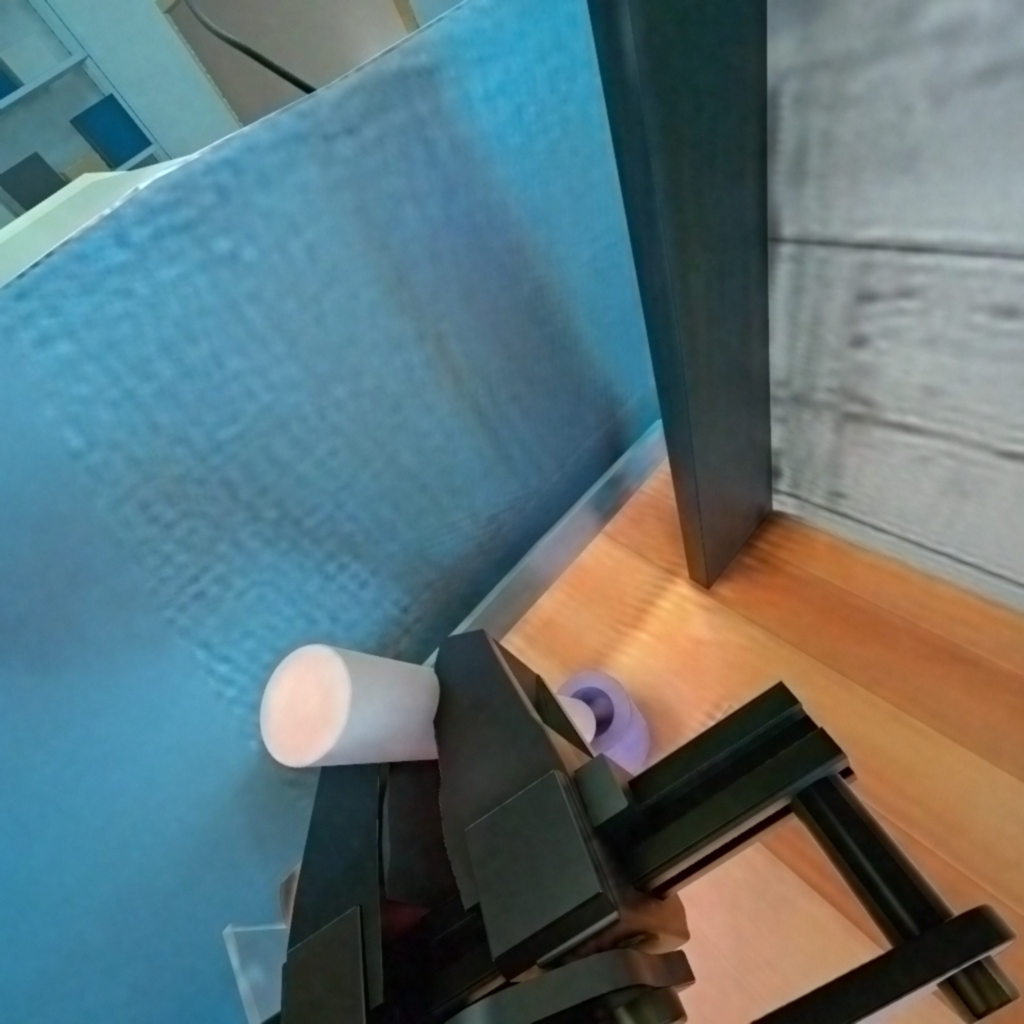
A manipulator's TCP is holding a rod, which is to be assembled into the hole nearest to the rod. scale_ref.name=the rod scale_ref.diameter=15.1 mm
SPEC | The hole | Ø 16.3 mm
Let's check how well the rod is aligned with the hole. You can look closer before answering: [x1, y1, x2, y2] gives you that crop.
[480, 670, 630, 820]
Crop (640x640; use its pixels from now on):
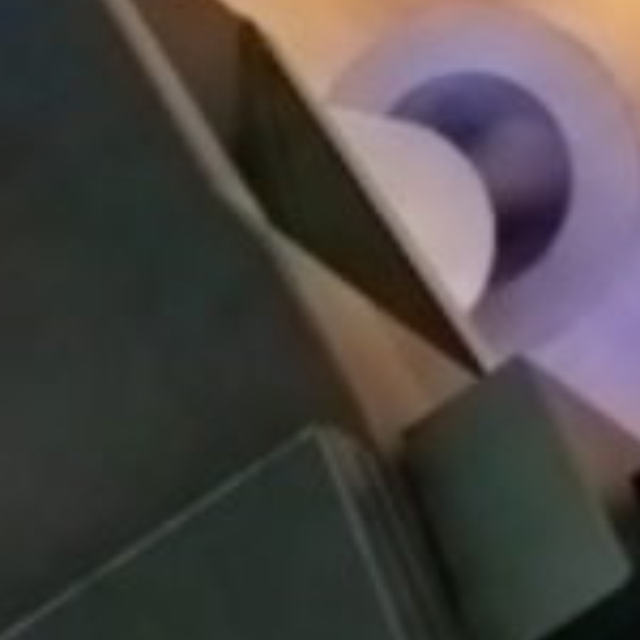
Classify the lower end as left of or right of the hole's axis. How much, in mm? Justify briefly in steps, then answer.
Lower end at (395, 230), hole at (465, 178)
Gap along the axis ≈ 4.3 mm
Pushed straight in, it lands at (412, 247)
Its miss has a component of 58.7 px left
Scale that way ≈ 12.9 px/mm
Offset = 58.7 / 12.9 = 4.6 mm
Answer: 4.6 mm left
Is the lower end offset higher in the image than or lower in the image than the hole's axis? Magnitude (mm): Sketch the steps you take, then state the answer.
Lower end at (395, 230), hole at (465, 178)
Gap along the axis ≈ 4.3 mm
Pushed straight in, it lands at (412, 247)
Its miss has a component of 62.1 px down in the image
Scale that way ≈ 13.64 px/mm
Offset = 62.1 / 13.64 = 4.6 mm
Answer: 4.6 mm lower
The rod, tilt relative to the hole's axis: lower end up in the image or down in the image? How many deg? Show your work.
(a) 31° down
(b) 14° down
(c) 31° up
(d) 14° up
Lower end at (395, 230)
10 mm back along its center line: (353, 227)
If it were straight, that would be at (354, 190)
The difference has a component of 35.7 px down in the image
At about 14.6 px/mm, that's 35.7 / 14.6 = 2.4 mm
Its top leans asin(2.4 / 10) = 14° that way, so its lower end points up in the image
Answer: d
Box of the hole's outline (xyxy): [362, 71, 572, 291]
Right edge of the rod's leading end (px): (495, 218)
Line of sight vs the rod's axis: 17°
